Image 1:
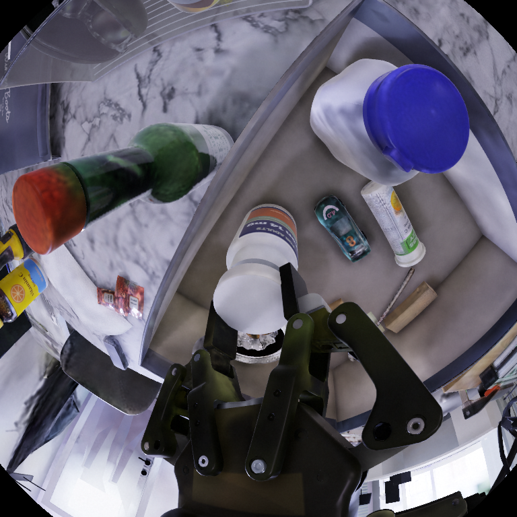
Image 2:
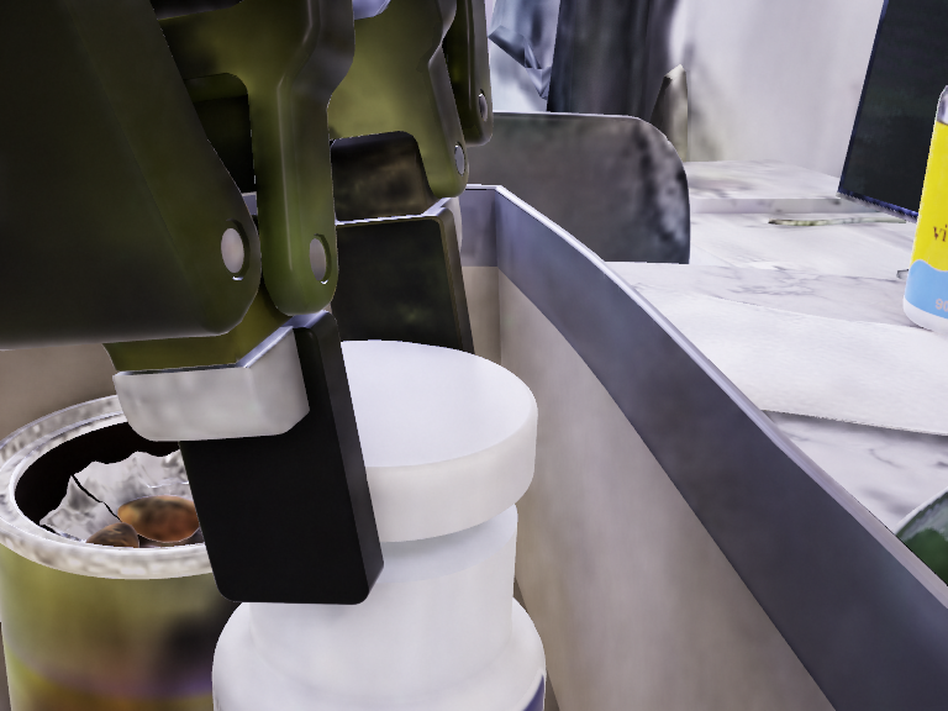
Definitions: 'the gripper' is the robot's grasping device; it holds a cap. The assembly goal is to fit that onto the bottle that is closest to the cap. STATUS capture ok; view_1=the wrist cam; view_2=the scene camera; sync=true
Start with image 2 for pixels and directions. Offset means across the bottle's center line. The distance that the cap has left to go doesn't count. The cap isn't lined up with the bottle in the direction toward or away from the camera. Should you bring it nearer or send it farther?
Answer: Nearer
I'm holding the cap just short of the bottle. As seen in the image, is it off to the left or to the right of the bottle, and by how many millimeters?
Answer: To the left, 0.8 mm
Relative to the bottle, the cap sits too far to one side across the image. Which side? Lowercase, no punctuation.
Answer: left
